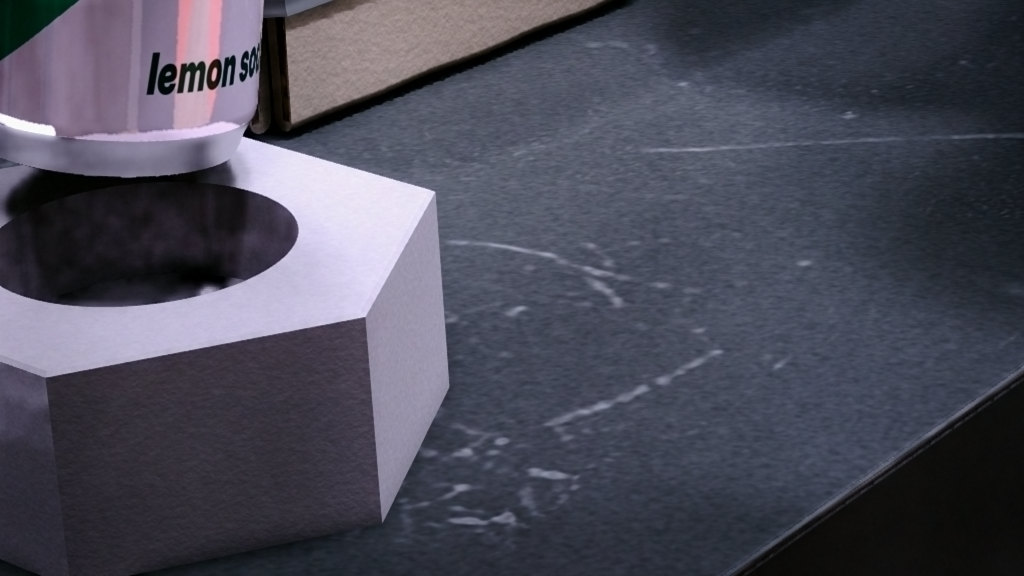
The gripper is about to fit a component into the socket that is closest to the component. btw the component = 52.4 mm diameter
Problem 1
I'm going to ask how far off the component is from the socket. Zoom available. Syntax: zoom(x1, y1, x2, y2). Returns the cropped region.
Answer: zoom(0, 0, 530, 530)
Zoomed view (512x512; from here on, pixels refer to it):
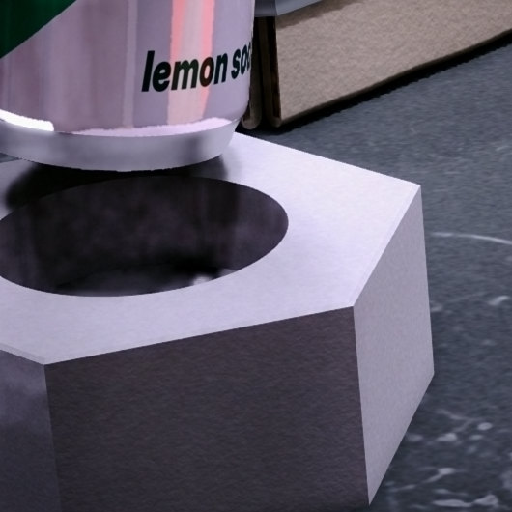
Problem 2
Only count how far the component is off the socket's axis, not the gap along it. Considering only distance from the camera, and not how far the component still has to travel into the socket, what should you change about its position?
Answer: Move it closer to the camera
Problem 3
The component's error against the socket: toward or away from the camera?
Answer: Away
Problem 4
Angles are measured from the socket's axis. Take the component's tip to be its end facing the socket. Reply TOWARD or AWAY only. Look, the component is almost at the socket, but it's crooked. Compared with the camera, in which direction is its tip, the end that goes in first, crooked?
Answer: TOWARD
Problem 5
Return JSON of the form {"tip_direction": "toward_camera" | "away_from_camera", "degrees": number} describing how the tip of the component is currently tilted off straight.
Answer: {"tip_direction": "toward_camera", "degrees": 5}
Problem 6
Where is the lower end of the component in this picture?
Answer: (101, 138)
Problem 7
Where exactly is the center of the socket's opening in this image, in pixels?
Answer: (135, 233)
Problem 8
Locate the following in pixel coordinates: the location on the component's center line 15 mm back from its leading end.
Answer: (105, 57)
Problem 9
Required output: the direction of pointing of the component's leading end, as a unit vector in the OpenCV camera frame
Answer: [-0.08, 0.95, 0.29]
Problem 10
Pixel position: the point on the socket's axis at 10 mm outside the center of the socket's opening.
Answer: (129, 181)
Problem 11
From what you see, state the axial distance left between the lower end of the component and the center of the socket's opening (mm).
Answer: 8.8
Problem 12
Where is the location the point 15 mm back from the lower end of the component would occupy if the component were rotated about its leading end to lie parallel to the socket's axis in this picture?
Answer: (93, 60)
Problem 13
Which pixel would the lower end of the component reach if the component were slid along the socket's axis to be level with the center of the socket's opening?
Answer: (106, 182)
